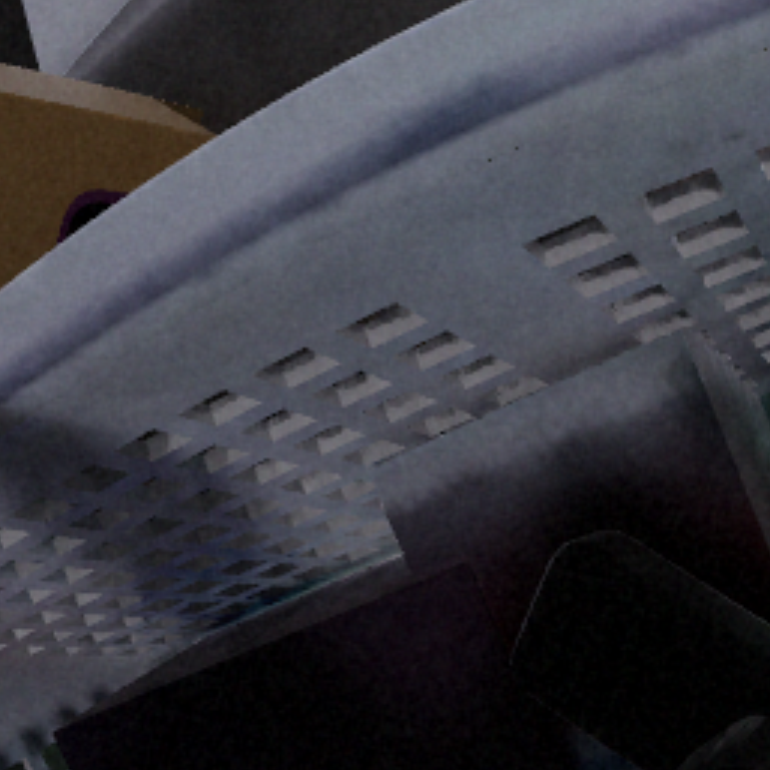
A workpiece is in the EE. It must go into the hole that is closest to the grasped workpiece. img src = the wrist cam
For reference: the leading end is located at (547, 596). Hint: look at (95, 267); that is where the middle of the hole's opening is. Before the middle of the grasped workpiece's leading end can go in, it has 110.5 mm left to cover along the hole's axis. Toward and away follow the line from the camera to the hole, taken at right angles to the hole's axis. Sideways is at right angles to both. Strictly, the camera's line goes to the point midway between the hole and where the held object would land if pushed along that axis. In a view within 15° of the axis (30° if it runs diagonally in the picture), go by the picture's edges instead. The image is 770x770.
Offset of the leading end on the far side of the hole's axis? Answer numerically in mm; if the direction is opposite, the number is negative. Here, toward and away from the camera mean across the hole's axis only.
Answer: 3
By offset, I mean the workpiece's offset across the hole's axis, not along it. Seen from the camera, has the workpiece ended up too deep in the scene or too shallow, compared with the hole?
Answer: Too deep
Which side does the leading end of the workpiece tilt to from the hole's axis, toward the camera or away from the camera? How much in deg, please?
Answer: 0°
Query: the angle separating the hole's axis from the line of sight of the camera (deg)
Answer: 38°
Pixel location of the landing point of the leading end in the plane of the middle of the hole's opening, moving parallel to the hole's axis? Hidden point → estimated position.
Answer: (110, 268)
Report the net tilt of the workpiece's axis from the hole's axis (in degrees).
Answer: 0°
